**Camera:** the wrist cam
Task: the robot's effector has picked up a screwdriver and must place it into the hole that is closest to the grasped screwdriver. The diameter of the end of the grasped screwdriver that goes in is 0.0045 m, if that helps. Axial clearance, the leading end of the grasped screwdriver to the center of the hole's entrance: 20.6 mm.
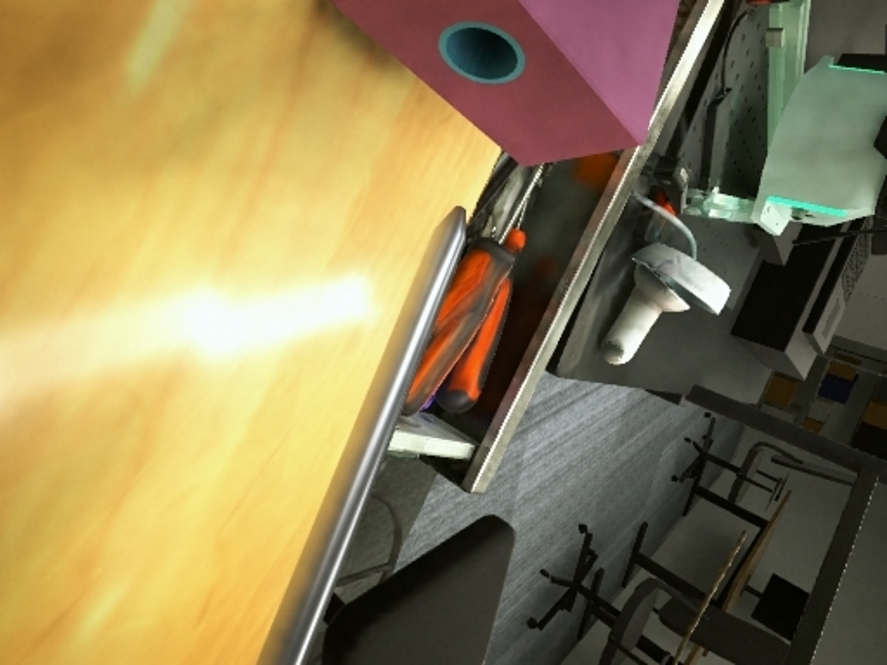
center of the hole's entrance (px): (481, 55)
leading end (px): (460, 209)
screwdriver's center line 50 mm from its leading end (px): (289, 628)
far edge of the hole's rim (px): (475, 76)
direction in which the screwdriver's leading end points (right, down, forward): [0.34, -0.88, 0.33]
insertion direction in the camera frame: [0.28, -0.95, 0.15]
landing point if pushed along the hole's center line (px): (502, 66)
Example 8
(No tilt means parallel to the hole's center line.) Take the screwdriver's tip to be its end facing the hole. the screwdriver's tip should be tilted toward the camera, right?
yes
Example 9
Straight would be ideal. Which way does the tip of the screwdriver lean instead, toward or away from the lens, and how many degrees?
Away from the lens, 11°
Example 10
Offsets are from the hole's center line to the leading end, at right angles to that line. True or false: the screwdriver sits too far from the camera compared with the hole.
True
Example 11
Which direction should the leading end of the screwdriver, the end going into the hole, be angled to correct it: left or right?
left
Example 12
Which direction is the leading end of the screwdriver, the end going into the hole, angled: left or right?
right
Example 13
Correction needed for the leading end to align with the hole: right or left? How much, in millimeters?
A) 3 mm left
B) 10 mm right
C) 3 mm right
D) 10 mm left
A
